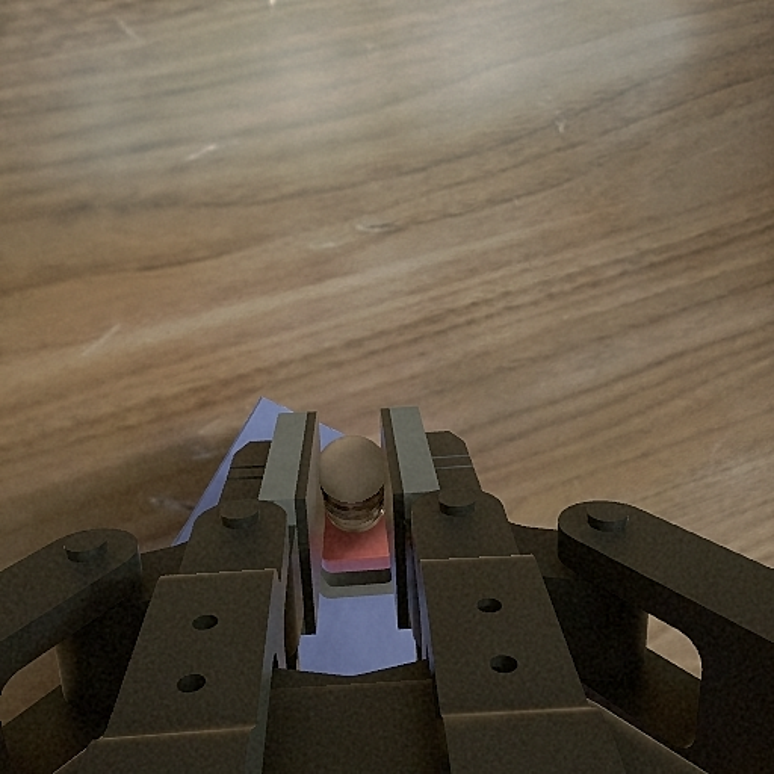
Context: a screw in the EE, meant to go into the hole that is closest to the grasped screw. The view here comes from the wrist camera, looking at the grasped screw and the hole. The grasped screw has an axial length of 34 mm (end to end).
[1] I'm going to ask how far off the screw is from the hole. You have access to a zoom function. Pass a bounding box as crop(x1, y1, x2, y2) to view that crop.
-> crop(210, 440, 480, 710)
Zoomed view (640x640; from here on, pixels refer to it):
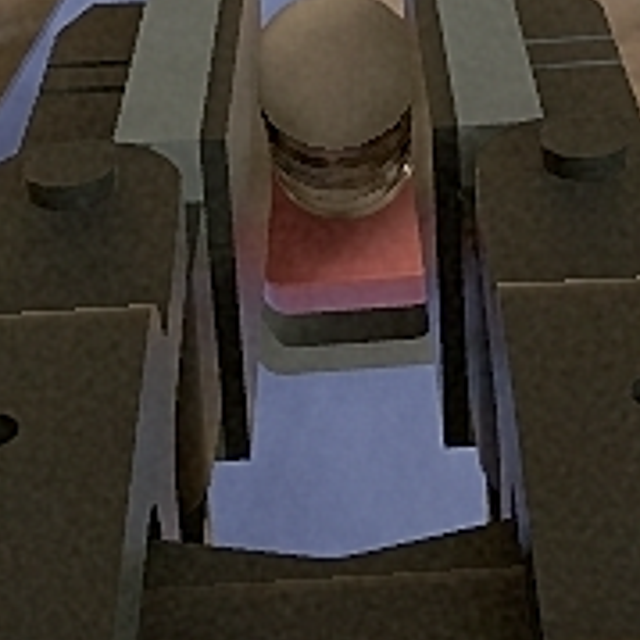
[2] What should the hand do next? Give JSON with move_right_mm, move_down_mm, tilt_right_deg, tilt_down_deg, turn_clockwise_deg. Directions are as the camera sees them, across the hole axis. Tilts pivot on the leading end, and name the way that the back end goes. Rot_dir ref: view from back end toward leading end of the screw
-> {"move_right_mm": -0.4, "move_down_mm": -1.9, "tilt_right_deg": -1, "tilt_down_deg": -1, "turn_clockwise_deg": 0}
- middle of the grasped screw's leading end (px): (344, 185)
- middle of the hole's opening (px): (347, 221)
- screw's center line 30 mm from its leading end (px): (336, 78)
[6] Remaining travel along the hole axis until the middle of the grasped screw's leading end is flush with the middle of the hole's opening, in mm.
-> Can't tell exactly when looking along the axis: roughly 1 to 22 mm. A look from the side would help.
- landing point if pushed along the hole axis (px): (351, 240)
